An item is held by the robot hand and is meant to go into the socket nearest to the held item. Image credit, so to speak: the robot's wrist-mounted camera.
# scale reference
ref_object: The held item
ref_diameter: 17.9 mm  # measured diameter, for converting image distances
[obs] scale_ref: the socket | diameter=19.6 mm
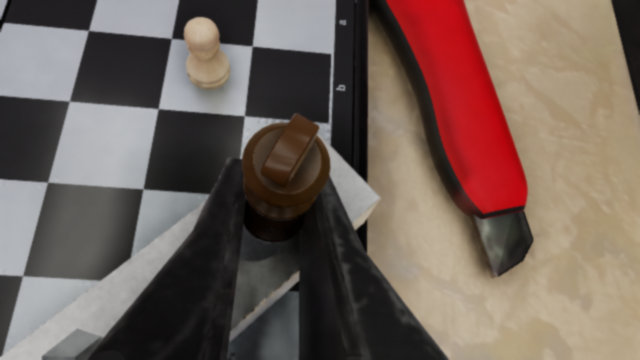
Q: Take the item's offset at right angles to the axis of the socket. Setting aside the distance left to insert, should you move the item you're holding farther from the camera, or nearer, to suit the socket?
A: Nearer

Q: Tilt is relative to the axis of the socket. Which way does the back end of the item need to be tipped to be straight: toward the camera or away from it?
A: The back end needs to be tipped away from the camera.

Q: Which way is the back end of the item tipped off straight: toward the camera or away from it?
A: The back end is tipped toward the camera.

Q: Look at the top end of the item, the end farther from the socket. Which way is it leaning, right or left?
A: Right

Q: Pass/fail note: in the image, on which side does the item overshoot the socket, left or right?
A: Right
